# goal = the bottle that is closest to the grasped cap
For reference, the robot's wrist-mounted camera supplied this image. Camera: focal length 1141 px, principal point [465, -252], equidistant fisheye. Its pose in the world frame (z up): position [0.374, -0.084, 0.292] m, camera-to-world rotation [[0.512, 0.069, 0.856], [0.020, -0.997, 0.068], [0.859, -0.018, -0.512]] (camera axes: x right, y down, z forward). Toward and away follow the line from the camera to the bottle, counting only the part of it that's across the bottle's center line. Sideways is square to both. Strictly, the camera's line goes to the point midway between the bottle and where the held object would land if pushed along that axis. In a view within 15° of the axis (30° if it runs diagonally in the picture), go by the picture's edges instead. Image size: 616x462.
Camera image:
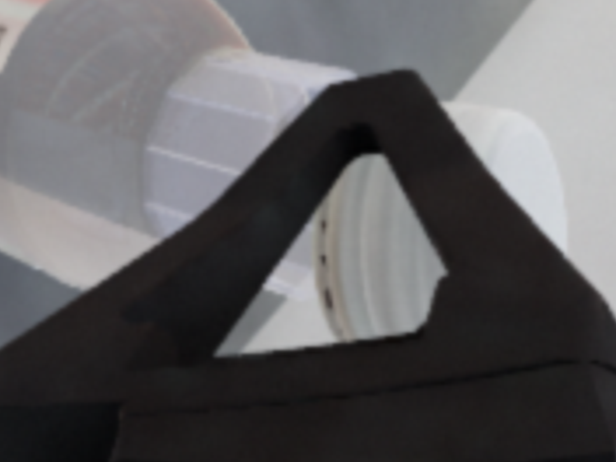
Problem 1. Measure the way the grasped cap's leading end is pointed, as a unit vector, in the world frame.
[-0.15, -0.15, -0.98]
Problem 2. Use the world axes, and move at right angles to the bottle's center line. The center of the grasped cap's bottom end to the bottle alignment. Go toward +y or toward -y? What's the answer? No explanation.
+y
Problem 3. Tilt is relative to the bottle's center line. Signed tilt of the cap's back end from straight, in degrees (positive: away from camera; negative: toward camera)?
+4.7°
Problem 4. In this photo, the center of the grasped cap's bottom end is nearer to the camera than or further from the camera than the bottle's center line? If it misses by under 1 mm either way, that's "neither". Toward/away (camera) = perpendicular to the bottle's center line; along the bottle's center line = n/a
Further
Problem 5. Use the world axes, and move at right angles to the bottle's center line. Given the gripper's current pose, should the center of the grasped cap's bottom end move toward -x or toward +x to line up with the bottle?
-x
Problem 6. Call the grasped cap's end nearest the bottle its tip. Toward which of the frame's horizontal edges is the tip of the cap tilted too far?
Toward the bottom edge
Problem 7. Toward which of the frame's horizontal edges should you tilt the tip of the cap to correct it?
Toward the top edge
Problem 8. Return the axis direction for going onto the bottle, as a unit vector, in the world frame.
[0.00, 0.00, -1.00]
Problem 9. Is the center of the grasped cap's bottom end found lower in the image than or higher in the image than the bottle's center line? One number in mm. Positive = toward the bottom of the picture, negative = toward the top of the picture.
6.3
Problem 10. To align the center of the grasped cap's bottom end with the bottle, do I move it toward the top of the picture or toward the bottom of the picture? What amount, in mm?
Up, 6.3 mm
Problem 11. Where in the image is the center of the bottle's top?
[326, 186]
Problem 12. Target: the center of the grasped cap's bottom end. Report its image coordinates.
[375, 240]
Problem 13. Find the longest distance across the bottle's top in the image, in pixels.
231 px
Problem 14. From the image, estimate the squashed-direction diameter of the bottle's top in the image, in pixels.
138 px
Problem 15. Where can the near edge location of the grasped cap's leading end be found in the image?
[311, 224]
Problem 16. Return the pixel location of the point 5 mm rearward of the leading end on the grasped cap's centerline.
[404, 241]
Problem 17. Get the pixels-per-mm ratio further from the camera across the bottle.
3.9
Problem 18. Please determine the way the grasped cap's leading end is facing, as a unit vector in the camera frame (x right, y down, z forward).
[-0.92, 0.16, 0.36]
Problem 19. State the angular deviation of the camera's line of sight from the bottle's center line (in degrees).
54.6°
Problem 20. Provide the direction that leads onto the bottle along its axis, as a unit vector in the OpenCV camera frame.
[-0.86, 0.02, 0.51]
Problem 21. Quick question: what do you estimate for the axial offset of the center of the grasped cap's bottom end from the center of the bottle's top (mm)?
5.7 mm
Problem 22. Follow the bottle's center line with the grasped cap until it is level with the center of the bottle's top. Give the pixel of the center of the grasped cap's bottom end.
[344, 232]
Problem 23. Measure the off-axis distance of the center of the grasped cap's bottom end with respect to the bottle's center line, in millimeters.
9.9 mm
